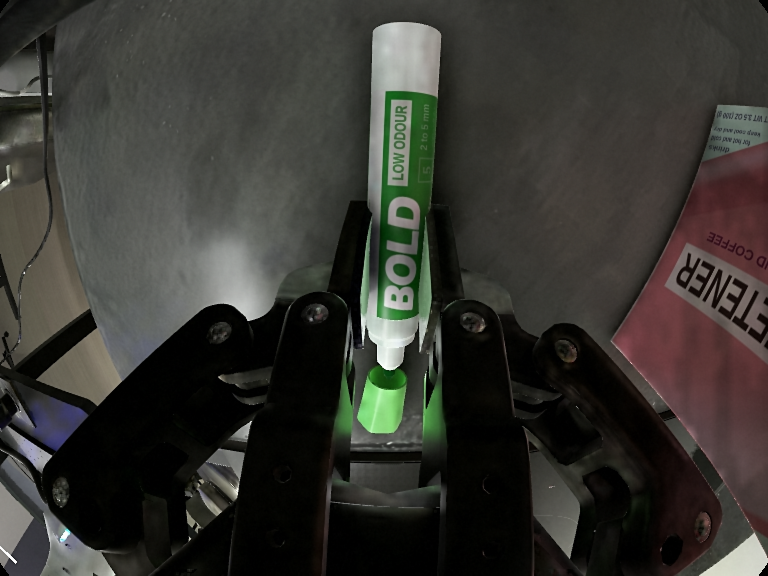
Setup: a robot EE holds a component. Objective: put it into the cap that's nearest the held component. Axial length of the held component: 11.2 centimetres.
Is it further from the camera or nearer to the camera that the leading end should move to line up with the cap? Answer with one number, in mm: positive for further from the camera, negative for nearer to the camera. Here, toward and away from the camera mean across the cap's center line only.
+3.4
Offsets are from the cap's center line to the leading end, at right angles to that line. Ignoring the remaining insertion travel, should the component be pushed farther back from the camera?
Yes.
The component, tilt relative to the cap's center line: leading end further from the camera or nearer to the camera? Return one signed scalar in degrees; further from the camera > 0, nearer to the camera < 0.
+1
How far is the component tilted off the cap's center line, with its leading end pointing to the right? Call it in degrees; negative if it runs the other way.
+6
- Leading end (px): (388, 378)
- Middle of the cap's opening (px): (387, 376)
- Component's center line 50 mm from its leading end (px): (396, 245)
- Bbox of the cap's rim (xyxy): [369, 365, 405, 388]
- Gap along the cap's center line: 2.1 mm
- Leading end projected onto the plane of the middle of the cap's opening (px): (387, 382)
